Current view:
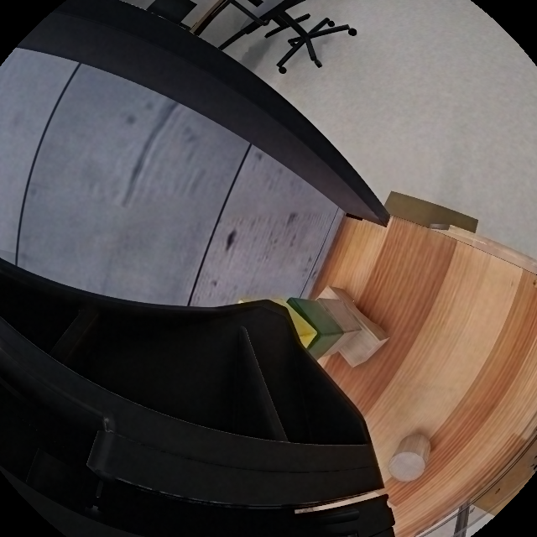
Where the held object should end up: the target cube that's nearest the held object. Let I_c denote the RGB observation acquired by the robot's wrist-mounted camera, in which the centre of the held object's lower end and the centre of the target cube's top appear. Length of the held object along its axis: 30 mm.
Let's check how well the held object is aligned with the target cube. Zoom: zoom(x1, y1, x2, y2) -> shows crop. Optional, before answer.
zoom(230, 260, 350, 380)
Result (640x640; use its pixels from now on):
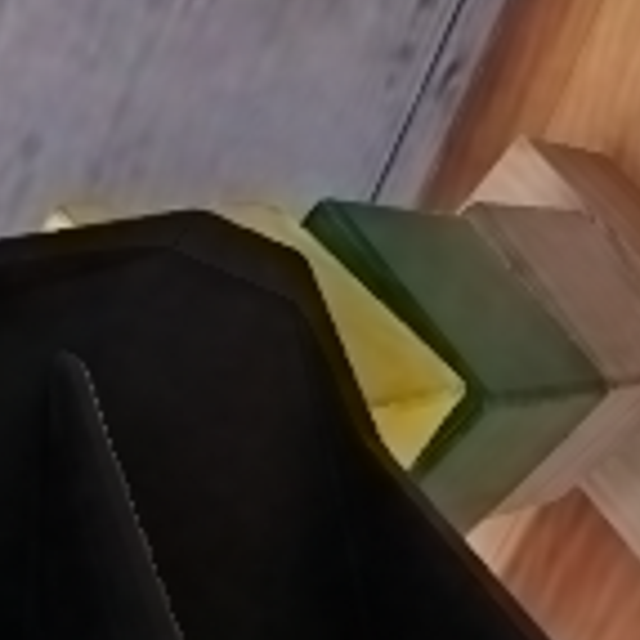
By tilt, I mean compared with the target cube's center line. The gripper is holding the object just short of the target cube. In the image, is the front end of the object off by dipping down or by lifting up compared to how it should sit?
up
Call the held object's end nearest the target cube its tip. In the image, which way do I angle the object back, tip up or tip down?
Tip down
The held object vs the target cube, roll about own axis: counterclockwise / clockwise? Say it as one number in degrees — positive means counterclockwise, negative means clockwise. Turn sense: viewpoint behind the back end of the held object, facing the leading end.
7
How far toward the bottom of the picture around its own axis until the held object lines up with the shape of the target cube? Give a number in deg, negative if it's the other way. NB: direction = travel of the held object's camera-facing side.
7
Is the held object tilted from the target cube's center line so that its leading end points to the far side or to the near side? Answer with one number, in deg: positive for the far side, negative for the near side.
0
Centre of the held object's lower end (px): (299, 395)
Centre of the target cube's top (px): (317, 388)
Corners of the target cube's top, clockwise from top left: (319, 189), (490, 405), (313, 583), (175, 371)
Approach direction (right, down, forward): [0.69, 0.17, 0.70]
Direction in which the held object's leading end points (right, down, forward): [0.68, 0.09, 0.73]
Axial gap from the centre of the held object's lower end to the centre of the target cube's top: 3 mm
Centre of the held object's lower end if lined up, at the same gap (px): (299, 389)
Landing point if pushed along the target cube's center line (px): (316, 394)
